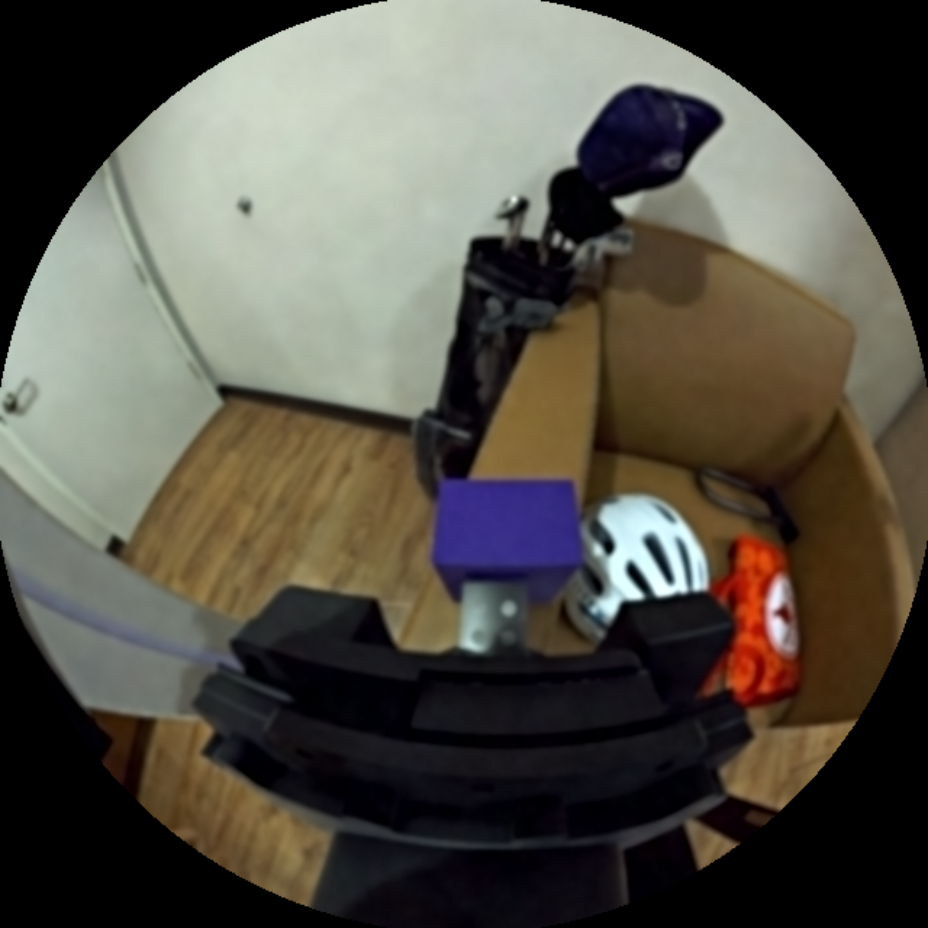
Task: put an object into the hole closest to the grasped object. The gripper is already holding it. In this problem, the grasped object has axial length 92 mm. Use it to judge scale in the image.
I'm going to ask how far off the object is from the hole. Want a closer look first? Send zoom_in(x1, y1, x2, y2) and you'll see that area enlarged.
zoom_in(450, 520, 600, 670)
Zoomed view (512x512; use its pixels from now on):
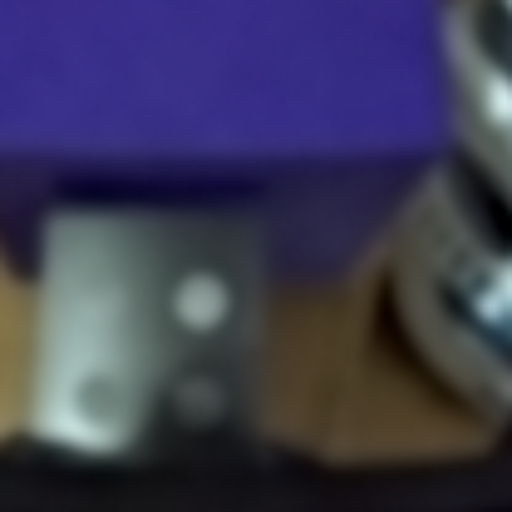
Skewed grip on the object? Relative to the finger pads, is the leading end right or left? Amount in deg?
0 degrees
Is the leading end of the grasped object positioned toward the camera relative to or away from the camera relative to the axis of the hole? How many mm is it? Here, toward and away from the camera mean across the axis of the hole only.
Unclear from this view: somewhere between 1 mm toward and 10 mm away. I'd look again from closer, or from another side.
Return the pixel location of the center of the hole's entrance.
(160, 187)
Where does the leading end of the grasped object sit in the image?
(154, 216)
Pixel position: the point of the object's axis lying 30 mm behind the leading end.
(147, 412)
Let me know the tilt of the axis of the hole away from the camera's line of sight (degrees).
74 degrees
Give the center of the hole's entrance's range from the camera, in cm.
16.7 cm
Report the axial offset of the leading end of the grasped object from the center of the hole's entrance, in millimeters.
3 mm
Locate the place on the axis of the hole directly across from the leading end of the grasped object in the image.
(160, 209)
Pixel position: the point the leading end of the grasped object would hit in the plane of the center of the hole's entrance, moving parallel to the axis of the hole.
(155, 194)
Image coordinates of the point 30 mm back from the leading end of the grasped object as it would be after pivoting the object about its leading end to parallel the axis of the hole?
(148, 412)
